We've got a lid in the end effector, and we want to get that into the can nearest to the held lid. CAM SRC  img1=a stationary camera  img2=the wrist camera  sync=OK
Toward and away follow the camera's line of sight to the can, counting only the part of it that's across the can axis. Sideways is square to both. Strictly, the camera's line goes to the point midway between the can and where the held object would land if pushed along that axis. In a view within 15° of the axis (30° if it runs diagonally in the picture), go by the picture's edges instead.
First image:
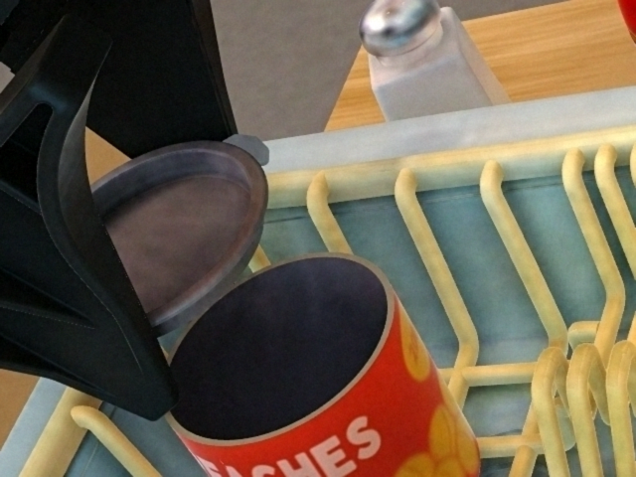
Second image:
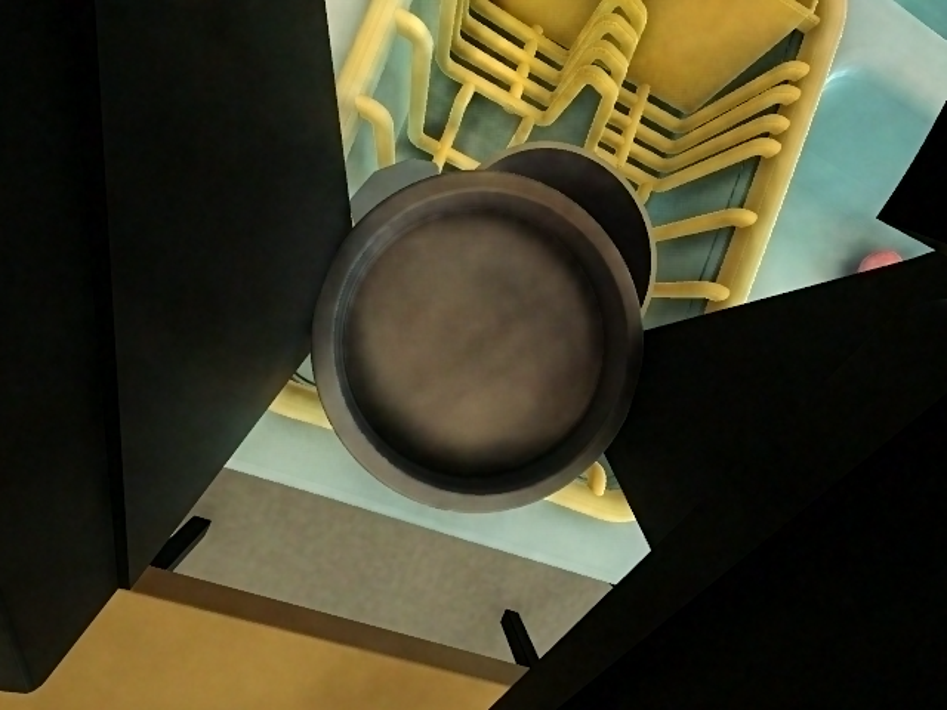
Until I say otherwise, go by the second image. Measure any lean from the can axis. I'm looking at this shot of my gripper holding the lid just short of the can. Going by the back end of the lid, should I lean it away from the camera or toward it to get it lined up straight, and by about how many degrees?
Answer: Toward the camera, 2°
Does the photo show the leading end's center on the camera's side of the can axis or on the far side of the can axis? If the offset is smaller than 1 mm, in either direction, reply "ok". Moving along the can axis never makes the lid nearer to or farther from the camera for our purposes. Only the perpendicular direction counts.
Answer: Camera's side
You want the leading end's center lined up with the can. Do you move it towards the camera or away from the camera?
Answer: Away
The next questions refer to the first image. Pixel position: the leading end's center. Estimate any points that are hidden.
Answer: (157, 258)
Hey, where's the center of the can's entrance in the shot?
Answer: (275, 346)
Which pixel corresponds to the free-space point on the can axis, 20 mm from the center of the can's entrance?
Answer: (237, 287)
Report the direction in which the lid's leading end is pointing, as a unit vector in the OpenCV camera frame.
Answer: [0.42, 0.69, 0.60]
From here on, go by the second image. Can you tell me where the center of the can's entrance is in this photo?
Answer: (552, 260)
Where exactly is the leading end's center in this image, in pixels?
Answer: (482, 344)
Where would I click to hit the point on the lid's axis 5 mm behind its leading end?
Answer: (488, 345)
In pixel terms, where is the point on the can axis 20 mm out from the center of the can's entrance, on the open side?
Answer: (588, 245)
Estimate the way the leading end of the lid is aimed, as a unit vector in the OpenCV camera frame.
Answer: [-0.23, -0.05, 0.97]
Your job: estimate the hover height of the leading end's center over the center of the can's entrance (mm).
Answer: 19 mm
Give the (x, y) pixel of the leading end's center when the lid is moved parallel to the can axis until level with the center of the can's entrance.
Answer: (465, 342)
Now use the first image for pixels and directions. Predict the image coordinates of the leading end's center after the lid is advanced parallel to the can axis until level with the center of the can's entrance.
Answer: (194, 313)
